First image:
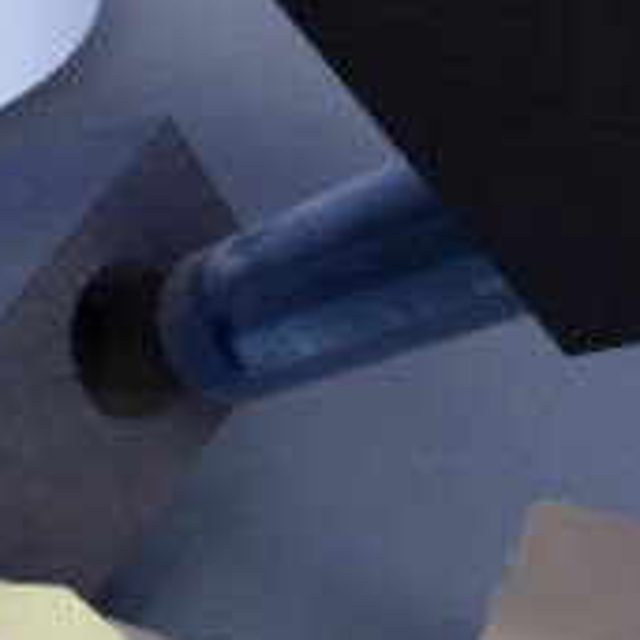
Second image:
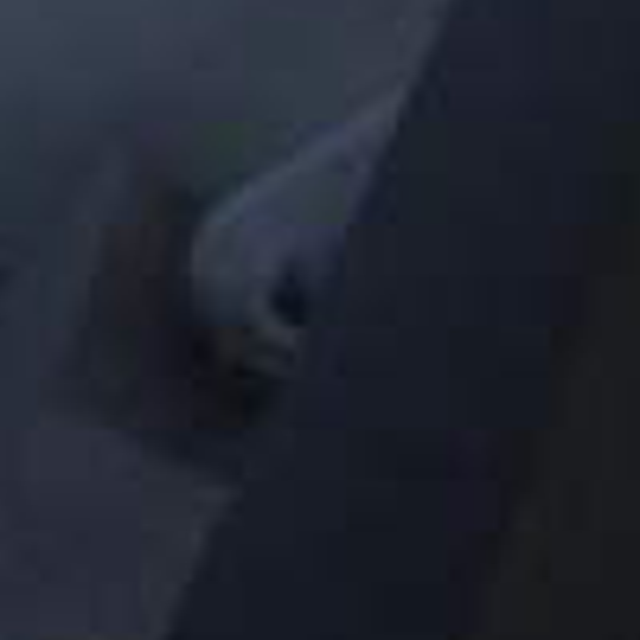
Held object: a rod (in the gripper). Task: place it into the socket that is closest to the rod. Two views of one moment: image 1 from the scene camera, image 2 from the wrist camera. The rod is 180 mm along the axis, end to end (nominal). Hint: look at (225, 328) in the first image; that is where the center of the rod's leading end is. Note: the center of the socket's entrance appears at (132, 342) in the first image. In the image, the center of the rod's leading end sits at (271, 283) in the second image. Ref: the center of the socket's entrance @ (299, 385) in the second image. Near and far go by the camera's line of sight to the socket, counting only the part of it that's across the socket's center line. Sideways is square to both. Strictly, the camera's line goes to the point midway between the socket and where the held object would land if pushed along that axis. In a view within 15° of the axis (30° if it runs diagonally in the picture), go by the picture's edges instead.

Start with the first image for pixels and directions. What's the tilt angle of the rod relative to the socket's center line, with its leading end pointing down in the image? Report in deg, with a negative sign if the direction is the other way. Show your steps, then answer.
Leading end at (225, 328)
20 mm back along its center line: (377, 269)
If it were straight, that would be at (419, 312)
The difference has a component of 45.8 px up in the image
At about 12.81 px/mm, that's 45.8 / 12.81 = 3.6 mm
Its tail end leans asin(3.6 / 20) = 10° that way, so its leading end points down in the image
=> 10
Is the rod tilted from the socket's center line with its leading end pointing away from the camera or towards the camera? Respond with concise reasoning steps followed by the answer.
Leading end at (225, 328)
20 mm back along its center line: (377, 269)
If it were straight, that would be at (419, 312)
The difference has a component of 30.7 px towards the camera
At about 8.43 px/mm, that's 30.7 / 8.43 = 3.6 mm
Its tail end leans asin(3.6 / 20) = 10° that way, so its leading end points away from the camera
=> Away
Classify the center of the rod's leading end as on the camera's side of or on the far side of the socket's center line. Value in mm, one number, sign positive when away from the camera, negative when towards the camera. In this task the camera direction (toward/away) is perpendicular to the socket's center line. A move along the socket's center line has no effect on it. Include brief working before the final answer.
The first image: leading end at (225, 328), socket at (132, 342)
The second image: leading end at (271, 283), socket at (299, 385)
Let g be the gap along the axis, d the offset away from the first image's camera, and s the offset downward in the first image
s ≈ -0.6 mm
In the first image it looks 8.0 mm out along the axis: 0.7 g + 0.72 d = 8.0
In the second image it looks -7.0 mm across the axis (down is positive): -0.99 d + 0.13 s = -7.0
Solving: g = 4.2 mm, d = 7.0 mm
=> 7.0
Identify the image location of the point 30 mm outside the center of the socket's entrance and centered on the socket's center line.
(424, 319)
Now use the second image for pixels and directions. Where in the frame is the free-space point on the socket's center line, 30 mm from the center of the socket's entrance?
(546, 176)
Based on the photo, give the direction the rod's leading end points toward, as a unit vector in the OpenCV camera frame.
[-0.50, 0.31, 0.81]
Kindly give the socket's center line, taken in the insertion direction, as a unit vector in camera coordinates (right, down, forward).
[-0.53, 0.52, 0.67]
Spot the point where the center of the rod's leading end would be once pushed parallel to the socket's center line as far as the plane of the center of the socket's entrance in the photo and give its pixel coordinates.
(241, 311)
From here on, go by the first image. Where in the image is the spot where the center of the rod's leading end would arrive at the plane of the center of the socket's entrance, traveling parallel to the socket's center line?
(189, 331)
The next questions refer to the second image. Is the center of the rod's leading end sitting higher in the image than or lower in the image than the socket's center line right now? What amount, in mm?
Higher, 7.0 mm
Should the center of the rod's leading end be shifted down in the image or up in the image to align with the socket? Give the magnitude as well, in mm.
Down, 7.0 mm
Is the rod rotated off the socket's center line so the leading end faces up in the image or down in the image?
Up
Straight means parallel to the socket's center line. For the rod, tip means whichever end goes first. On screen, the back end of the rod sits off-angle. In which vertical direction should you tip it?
Up
